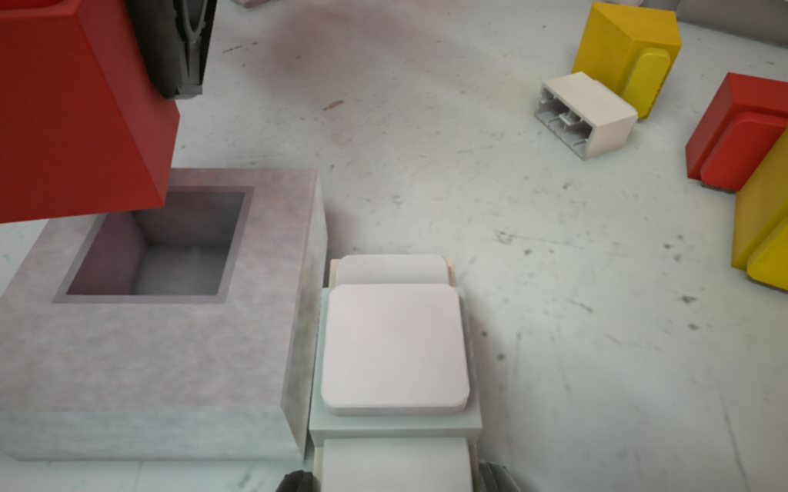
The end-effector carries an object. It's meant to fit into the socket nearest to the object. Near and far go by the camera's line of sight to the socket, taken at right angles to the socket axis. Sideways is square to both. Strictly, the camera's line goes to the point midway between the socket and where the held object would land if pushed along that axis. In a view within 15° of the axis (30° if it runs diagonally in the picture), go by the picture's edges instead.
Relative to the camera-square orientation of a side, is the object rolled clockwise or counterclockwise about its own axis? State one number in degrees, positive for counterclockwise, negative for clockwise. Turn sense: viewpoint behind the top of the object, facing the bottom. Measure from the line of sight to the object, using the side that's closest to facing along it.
-27
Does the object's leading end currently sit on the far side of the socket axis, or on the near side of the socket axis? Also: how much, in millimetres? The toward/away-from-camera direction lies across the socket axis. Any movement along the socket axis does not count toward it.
Far side, 9 mm
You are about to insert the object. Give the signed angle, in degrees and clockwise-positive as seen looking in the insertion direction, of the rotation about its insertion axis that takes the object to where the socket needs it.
+10°
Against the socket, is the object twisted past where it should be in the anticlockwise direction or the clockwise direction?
anticlockwise
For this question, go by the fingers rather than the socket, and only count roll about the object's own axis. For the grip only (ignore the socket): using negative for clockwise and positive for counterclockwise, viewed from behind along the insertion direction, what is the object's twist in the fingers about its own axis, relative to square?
10°
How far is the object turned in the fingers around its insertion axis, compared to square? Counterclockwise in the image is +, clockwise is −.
10°
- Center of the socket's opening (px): [163, 238]
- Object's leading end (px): [96, 164]
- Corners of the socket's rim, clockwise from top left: [119, 191], [245, 192], [216, 295], [65, 295]
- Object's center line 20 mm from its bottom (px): [49, 79]
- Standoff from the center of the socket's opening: 19 mm
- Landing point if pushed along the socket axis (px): [131, 224]
